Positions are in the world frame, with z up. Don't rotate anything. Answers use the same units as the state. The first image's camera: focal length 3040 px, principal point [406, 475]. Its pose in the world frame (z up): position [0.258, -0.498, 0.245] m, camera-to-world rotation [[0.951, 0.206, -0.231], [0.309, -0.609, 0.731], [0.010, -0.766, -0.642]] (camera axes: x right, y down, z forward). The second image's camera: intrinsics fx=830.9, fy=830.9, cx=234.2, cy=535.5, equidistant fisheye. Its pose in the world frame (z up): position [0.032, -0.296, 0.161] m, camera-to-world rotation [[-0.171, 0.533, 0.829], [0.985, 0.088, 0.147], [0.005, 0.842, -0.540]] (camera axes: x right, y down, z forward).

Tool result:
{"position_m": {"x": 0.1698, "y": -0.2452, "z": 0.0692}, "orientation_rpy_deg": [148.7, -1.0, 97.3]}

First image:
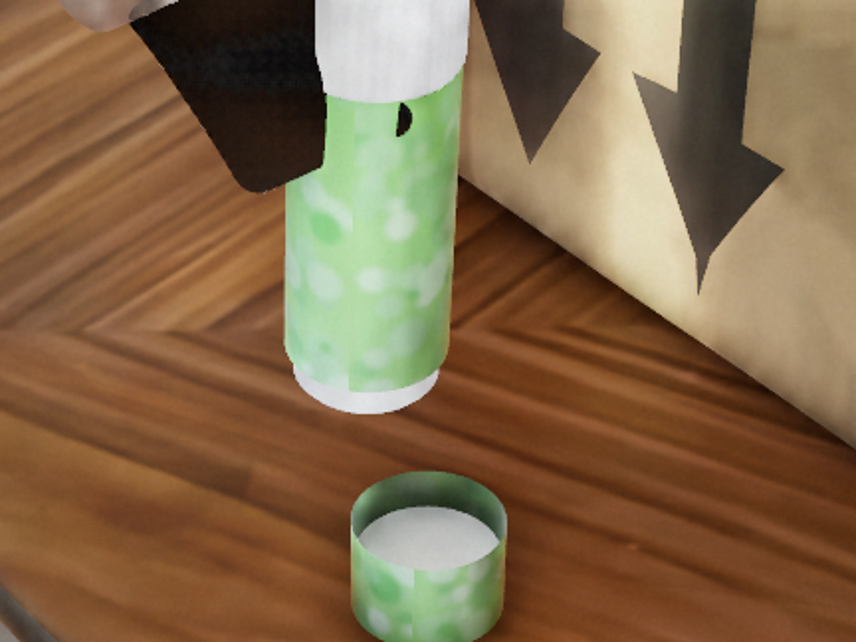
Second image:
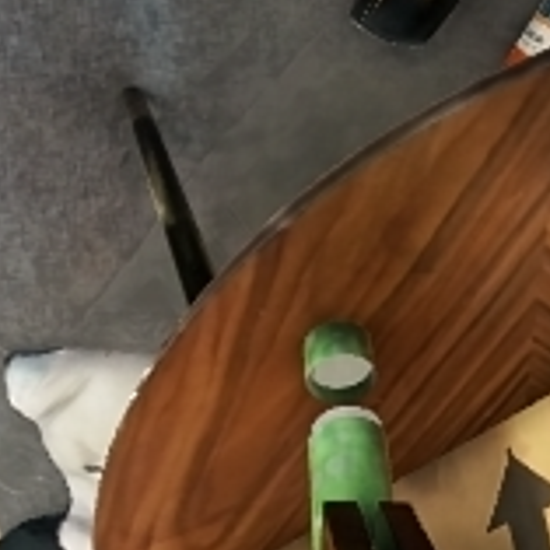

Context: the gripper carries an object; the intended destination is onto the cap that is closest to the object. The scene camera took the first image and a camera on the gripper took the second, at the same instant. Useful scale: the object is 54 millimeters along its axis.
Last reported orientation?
[148.7, -1.0, 97.3]
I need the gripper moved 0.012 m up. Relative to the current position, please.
{"x": 0.0000, "y": 0.0000, "z": 0.0120}
